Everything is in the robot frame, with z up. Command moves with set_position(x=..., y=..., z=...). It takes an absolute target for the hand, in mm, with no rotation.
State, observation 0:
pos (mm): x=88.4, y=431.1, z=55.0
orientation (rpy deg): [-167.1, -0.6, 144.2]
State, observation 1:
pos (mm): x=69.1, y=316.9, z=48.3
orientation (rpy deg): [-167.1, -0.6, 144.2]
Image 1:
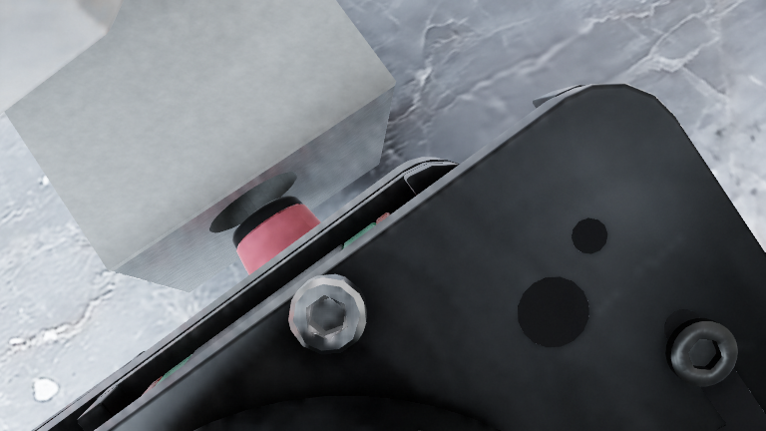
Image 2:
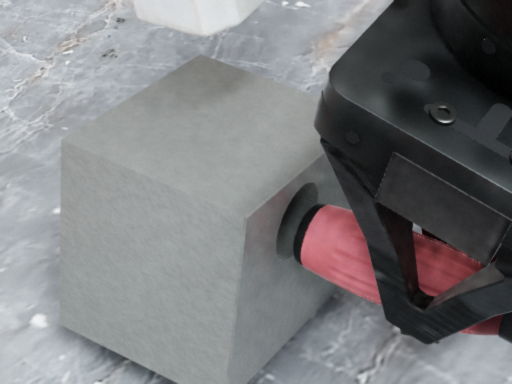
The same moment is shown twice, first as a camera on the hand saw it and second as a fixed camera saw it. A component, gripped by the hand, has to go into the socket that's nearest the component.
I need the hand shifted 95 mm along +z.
set_position(x=69.1, y=316.9, z=143.3)
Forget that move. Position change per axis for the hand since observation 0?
x=-19.3, y=-114.2, z=-6.7
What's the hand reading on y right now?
316.9
